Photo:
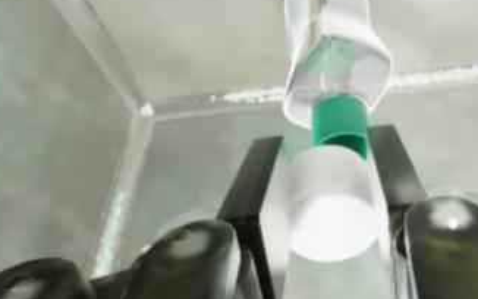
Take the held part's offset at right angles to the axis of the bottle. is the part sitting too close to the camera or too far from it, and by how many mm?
too close to the camera, 12.9 mm

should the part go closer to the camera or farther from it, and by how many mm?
farther from the camera, 12.9 mm

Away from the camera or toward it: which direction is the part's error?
Toward the camera.

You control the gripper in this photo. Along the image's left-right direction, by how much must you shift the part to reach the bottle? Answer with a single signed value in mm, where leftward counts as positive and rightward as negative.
-6.0 mm

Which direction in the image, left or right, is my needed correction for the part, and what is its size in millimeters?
Right, 6.0 mm

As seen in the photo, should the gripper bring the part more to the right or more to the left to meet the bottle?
It should bring it more to the right.

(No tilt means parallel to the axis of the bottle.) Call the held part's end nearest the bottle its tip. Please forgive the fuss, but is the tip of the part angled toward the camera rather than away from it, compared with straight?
No
